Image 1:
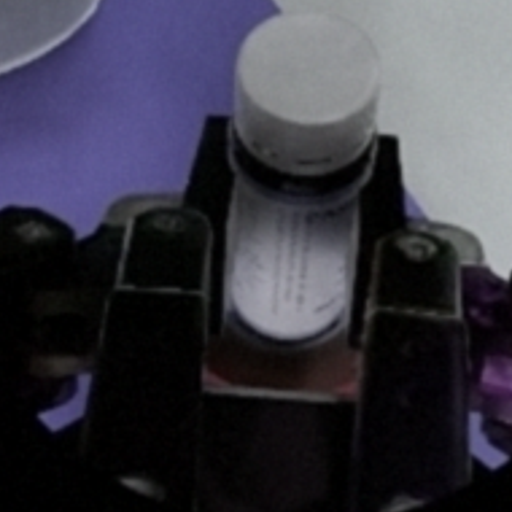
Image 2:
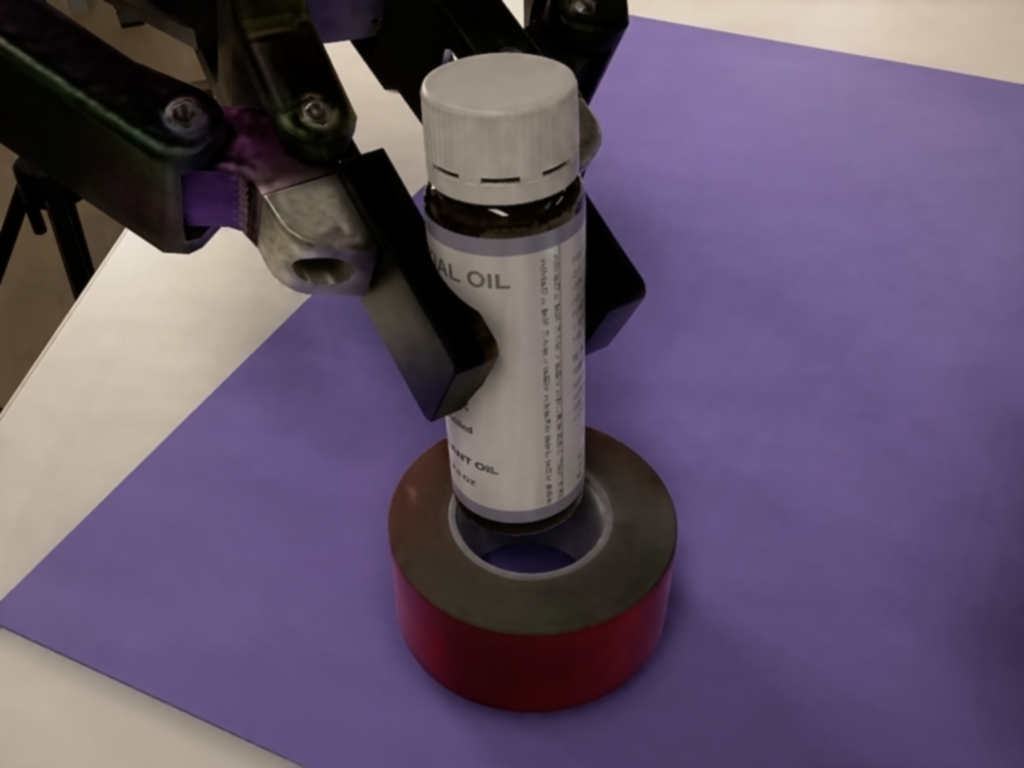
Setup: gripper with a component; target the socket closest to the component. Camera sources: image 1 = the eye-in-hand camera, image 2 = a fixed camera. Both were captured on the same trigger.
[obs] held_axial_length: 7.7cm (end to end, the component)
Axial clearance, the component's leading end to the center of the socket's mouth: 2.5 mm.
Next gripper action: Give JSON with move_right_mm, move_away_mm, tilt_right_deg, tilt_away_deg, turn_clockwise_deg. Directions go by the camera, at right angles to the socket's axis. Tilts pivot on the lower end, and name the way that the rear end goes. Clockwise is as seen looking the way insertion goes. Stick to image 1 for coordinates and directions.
{"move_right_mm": 0.0, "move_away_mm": 3.3, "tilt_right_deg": 0, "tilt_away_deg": 4, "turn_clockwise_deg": 0}
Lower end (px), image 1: (288, 294)
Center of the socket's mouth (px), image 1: (288, 286)
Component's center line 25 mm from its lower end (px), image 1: (293, 235)
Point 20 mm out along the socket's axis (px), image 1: (293, 234)
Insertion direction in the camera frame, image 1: [-0.07, 0.68, 0.73]
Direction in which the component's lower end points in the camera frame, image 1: [-0.07, 0.63, 0.77]
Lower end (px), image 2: (518, 491)
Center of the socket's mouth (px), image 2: (529, 512)
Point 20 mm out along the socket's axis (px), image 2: (530, 432)
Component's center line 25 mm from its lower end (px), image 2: (513, 382)
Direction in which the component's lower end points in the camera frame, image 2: [0.04, 0.79, 0.62]
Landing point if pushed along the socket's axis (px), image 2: (518, 501)
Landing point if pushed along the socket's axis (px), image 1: (287, 300)
